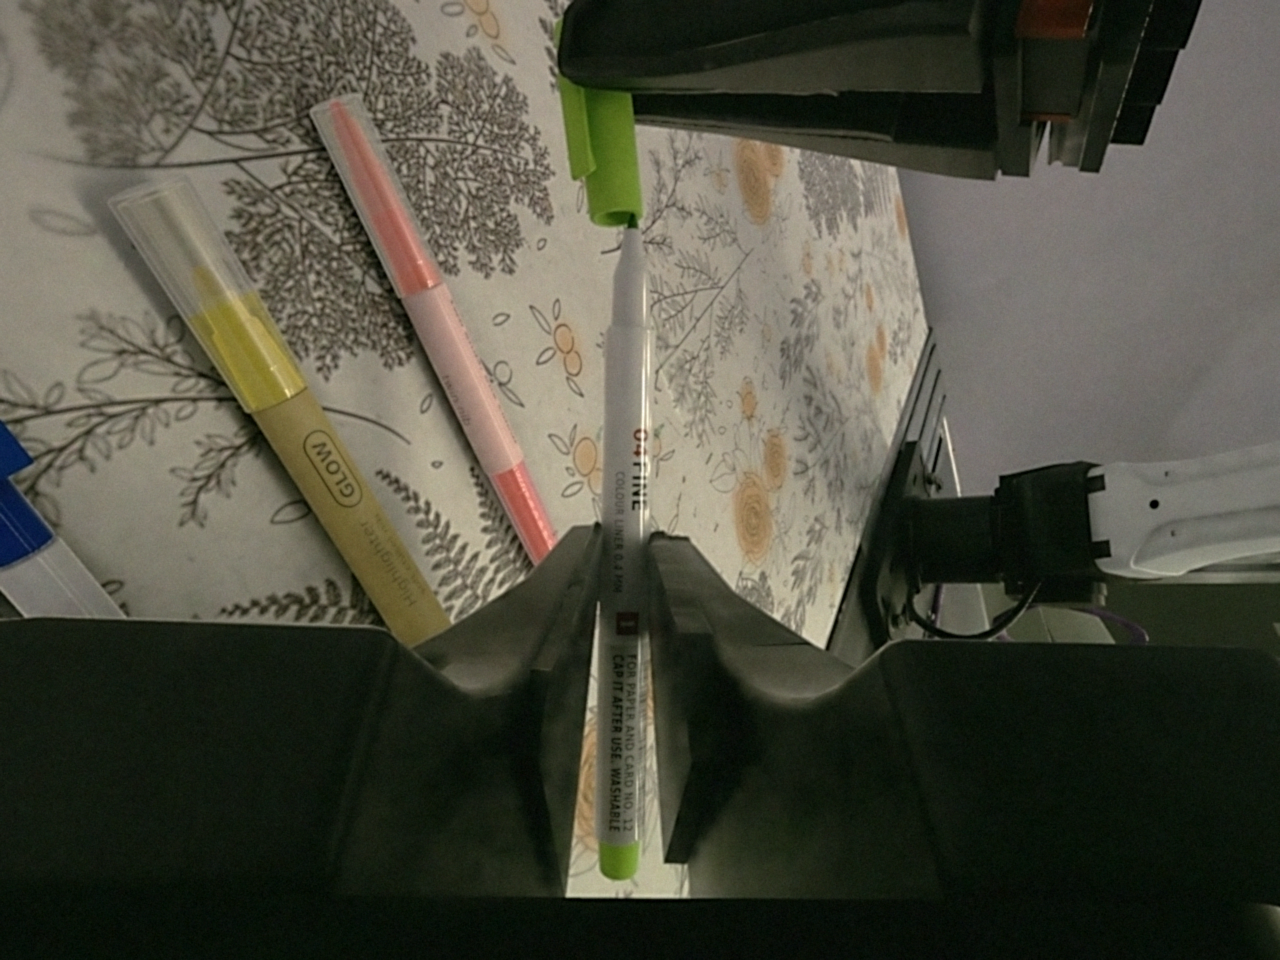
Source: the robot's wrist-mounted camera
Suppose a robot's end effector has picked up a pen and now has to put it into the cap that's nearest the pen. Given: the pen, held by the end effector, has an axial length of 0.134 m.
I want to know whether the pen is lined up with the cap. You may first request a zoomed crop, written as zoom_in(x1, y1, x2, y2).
zoom_in(550, 130, 780, 360)
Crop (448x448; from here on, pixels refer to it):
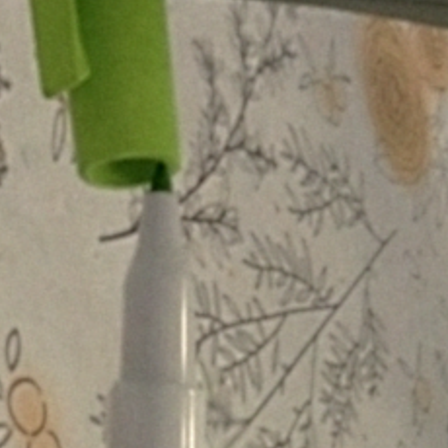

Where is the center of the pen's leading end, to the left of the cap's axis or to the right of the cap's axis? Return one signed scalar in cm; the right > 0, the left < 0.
0.3

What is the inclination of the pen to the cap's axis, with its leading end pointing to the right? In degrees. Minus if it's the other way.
8

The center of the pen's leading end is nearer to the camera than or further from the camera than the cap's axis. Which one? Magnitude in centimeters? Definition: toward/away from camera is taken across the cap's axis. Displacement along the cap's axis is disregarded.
nearer, 0.3 cm

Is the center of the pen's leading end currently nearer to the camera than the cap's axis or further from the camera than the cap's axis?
nearer

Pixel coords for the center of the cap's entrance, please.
[129, 171]

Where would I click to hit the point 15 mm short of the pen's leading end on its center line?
[158, 308]

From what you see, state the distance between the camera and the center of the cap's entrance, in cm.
15.9 cm

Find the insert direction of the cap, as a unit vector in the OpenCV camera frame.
[-0.11, -0.99, -0.02]

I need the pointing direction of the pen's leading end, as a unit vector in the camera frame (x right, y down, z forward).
[0.02, -1.00, -0.02]

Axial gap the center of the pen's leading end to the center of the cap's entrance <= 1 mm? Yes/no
yes

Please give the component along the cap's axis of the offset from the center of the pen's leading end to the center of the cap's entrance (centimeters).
0.1 cm

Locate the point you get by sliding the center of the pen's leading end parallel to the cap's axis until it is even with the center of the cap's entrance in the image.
[161, 157]

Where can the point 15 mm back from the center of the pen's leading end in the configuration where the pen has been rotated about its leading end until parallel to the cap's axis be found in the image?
[177, 307]
